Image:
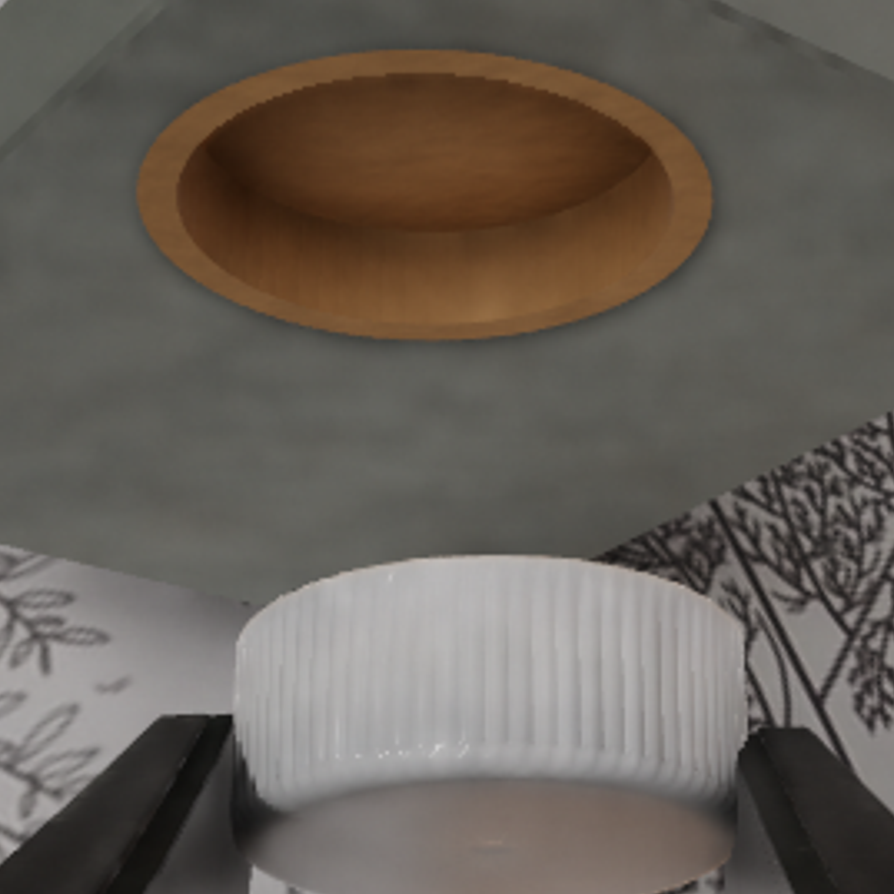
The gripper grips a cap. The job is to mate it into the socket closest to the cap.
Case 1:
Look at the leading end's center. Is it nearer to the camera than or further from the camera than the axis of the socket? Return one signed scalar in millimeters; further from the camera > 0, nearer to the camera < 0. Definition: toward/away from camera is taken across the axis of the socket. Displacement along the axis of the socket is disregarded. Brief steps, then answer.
Leading end at (491, 653), socket at (426, 210)
Gap along the axis ≈ 28.4 mm
Pushed straight in, it lands at (490, 269)
Its miss has a component of 58.9 px further from the camera
Scale that way ≈ 7.1 px/mm
Offset = 58.9 / 7.1 = 8.3 mm
Answer: 8.3

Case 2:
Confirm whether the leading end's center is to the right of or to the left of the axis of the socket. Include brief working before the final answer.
Leading end at (491, 653), socket at (426, 210)
Gap along the axis ≈ 28.4 mm
Pushed straight in, it lands at (490, 269)
Its miss has a component of 63.7 px to the right
Scale that way ≈ 14.46 px/mm
Offset = 63.7 / 14.46 = 4.4 mm
Answer: right
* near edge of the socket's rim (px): (424, 73)
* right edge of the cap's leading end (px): (741, 652)
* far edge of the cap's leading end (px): (487, 736)
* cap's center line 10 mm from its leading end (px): (491, 803)
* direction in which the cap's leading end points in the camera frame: [-0.02, -0.87, 0.50]
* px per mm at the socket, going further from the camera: 7.4
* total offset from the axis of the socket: 9.4 mm
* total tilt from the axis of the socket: 1°
